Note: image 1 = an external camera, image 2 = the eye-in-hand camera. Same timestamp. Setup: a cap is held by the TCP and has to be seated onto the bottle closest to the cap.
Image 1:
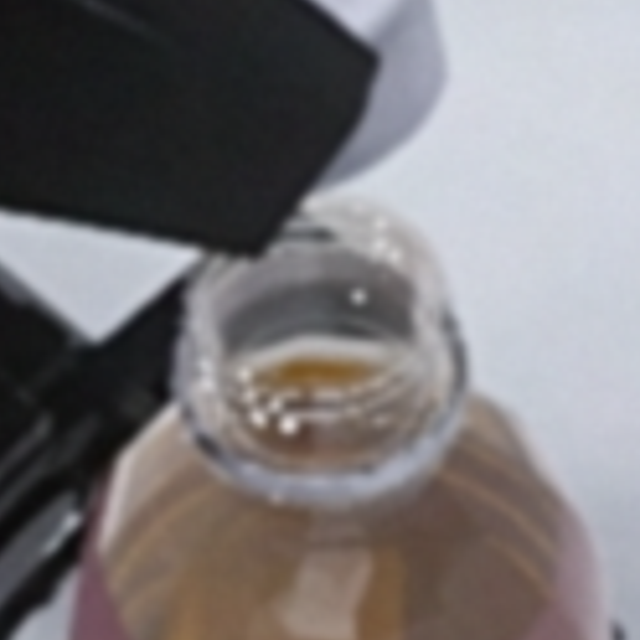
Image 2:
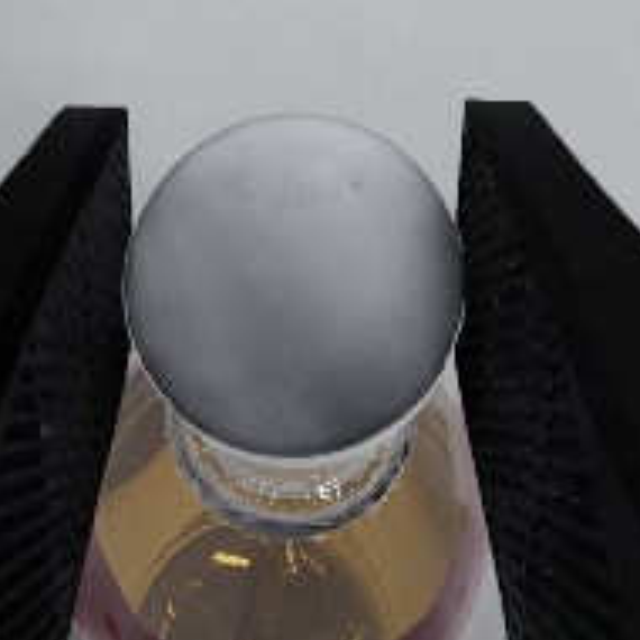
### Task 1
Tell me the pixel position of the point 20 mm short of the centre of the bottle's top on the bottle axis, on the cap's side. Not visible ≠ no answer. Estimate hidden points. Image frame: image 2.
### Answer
(307, 293)
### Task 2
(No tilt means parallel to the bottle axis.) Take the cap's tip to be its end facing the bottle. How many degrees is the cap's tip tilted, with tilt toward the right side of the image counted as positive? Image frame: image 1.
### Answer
10°
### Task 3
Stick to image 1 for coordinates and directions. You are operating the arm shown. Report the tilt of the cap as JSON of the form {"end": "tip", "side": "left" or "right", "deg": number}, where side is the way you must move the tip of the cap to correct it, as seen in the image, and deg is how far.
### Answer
{"end": "tip", "side": "left", "deg": 10}
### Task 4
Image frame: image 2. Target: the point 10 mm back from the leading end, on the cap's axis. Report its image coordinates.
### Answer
(295, 278)
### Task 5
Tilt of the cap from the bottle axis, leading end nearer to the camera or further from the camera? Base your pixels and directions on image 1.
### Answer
Nearer
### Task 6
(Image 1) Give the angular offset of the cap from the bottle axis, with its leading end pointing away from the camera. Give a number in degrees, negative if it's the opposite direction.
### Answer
-7
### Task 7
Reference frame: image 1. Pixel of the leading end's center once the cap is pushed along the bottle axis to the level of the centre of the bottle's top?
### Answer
(292, 275)
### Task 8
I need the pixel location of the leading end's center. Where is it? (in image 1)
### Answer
(278, 92)
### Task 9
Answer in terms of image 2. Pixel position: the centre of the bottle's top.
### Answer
(298, 361)
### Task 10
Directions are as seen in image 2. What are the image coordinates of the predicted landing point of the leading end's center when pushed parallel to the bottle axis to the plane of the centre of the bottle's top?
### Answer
(287, 387)
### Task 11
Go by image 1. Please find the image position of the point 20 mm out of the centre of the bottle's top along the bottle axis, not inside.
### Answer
(311, 145)
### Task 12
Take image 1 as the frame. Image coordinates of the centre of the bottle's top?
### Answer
(319, 288)
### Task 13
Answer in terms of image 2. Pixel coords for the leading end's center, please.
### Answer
(298, 300)
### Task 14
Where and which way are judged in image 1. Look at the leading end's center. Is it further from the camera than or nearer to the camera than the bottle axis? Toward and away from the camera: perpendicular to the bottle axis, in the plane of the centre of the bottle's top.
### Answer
Further
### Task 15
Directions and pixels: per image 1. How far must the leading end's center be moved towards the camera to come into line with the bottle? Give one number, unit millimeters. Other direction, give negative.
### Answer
+1.8
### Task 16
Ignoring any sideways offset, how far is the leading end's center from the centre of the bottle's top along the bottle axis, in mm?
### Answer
25.2 mm
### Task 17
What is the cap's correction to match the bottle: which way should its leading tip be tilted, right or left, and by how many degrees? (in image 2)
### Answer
Left, 3 degrees
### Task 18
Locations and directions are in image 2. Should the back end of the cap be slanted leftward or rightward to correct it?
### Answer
It should be slanted rightward.
